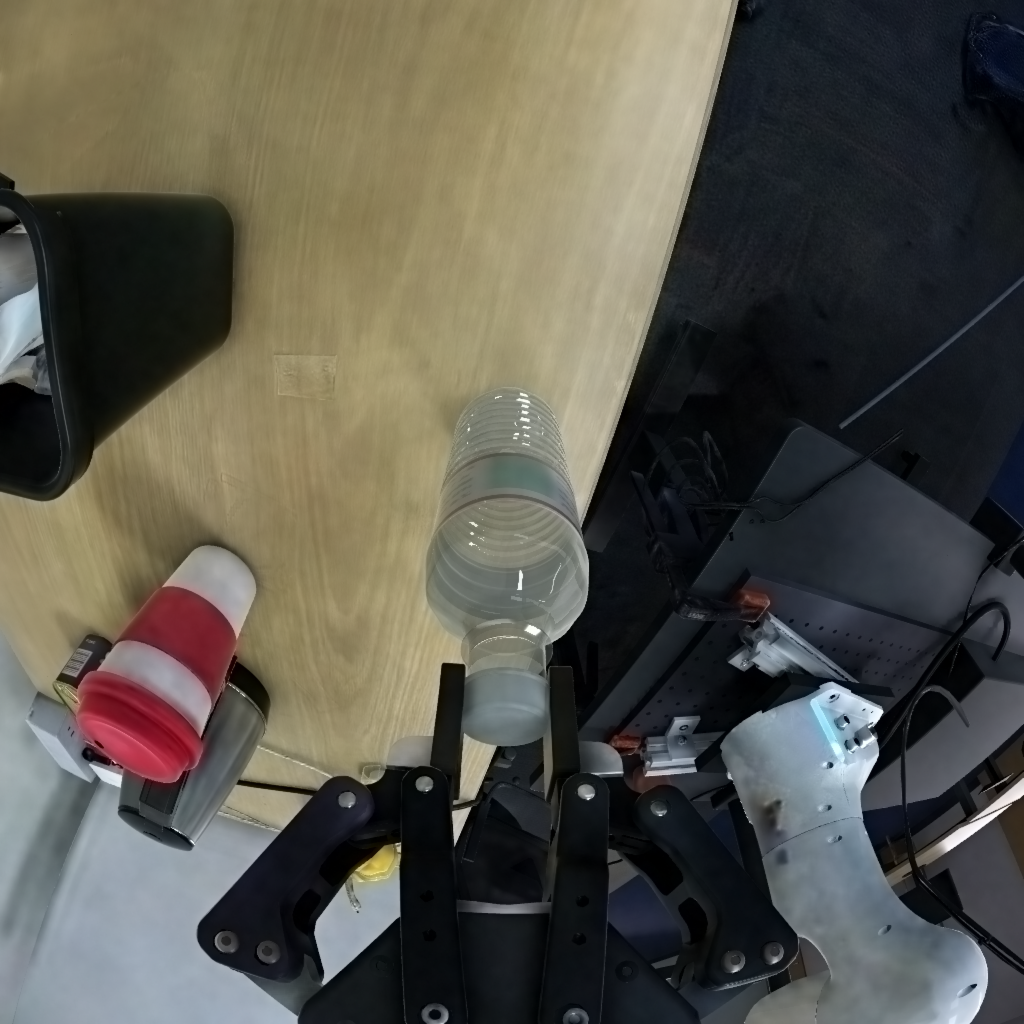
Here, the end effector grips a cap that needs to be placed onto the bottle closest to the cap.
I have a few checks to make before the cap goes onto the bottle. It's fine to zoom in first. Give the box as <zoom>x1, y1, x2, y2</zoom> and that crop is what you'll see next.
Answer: <zoom>410, 600, 570, 760</zoom>
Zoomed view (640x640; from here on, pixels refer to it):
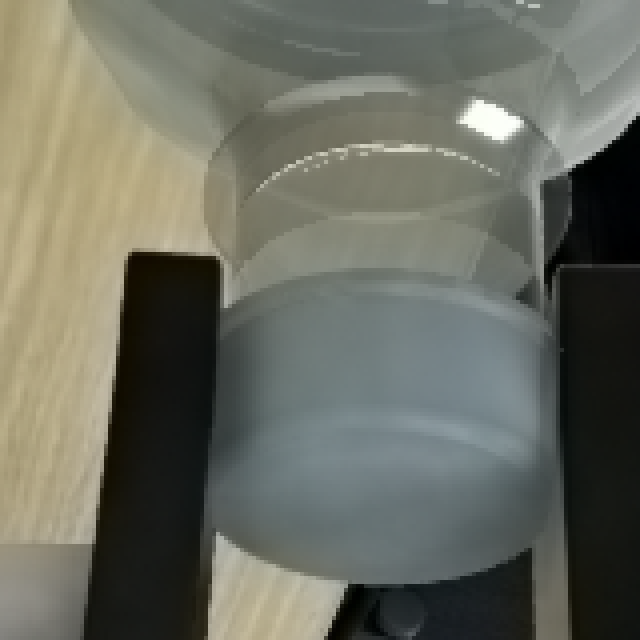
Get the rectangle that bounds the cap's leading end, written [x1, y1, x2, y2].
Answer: [192, 266, 573, 465]
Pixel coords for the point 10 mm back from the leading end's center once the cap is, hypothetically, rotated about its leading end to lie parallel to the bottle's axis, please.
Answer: (381, 480)
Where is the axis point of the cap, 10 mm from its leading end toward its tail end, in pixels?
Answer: (379, 485)
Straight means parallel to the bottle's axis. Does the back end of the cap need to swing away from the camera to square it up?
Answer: No
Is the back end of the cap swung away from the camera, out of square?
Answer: Yes
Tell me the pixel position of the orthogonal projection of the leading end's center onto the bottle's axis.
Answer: (387, 376)
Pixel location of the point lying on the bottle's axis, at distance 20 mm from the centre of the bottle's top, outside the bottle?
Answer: (386, 445)
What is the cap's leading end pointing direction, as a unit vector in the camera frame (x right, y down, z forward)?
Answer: [0.01, -0.61, 0.79]
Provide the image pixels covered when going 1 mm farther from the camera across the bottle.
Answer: 7.8
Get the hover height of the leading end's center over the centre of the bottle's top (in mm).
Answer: 13 mm
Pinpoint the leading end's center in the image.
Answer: (382, 373)
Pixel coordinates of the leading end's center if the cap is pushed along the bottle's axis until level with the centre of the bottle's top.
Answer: (382, 243)
